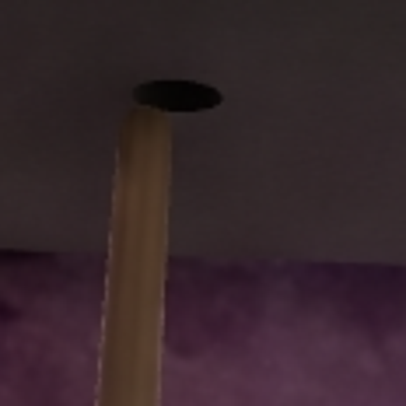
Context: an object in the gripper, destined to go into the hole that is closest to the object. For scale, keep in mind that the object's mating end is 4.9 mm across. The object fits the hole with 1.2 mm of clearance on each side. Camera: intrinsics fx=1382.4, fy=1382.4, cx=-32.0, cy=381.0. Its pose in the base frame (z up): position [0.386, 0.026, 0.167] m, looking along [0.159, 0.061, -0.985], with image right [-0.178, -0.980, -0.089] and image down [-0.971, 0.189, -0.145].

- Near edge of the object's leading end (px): (147, 100)
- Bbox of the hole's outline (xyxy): [129, 79, 223, 112]
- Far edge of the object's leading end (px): (146, 117)
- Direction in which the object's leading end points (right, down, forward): [0.08, -0.99, 0.13]
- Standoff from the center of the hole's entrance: 2 mm
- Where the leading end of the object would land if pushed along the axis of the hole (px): (148, 86)
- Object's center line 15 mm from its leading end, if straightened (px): (130, 299)
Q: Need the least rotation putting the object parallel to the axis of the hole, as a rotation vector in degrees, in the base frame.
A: [0, 0, -1]
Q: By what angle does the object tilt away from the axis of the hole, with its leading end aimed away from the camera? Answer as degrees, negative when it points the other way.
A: 0
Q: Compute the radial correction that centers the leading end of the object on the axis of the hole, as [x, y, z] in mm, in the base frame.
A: [-0.6, -2.1, -1.9]
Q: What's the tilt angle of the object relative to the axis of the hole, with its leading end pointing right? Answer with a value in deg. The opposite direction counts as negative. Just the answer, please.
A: -1
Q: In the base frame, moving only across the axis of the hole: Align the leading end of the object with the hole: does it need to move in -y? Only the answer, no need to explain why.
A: Yes
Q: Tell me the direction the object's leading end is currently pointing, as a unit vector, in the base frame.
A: [0.97, -0.26, 0.01]
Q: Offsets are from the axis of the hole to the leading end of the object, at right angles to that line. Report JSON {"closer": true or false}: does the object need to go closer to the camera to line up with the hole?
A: {"closer": false}
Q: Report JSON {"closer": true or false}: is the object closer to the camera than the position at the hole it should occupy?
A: {"closer": true}
